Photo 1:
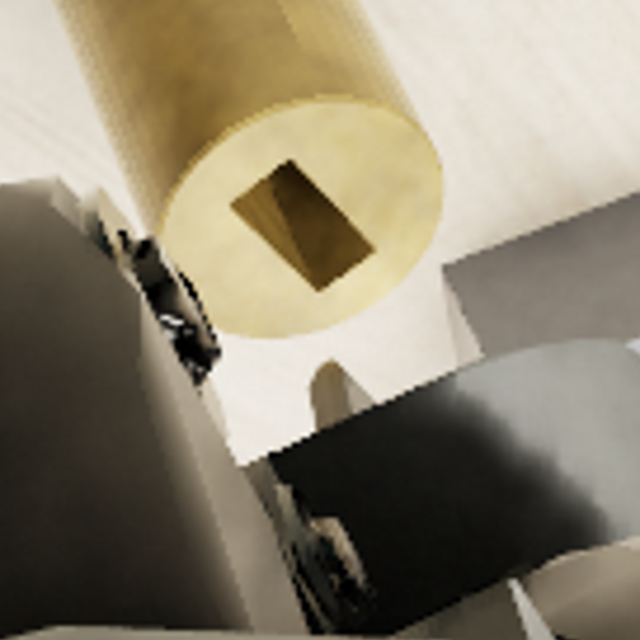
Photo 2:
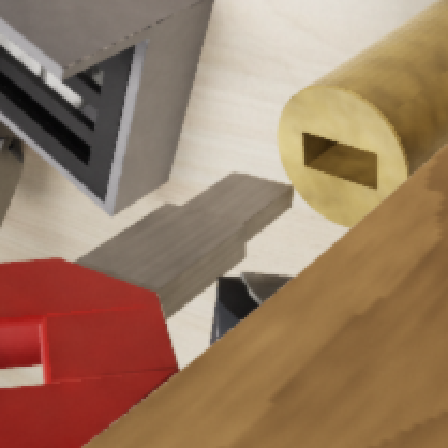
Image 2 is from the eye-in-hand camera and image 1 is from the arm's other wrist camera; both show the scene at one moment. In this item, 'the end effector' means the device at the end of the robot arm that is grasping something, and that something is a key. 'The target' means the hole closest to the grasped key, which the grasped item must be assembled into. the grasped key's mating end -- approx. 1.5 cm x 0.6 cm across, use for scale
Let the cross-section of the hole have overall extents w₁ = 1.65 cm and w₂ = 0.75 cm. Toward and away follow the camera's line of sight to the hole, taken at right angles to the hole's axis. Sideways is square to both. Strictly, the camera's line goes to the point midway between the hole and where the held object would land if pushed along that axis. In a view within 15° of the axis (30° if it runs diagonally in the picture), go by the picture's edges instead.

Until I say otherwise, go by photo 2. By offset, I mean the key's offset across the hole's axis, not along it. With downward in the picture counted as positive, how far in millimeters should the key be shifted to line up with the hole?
+4 mm
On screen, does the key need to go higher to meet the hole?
No
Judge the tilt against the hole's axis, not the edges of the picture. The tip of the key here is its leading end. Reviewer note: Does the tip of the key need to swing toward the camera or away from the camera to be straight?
The tip needs to swing 10° toward the camera.
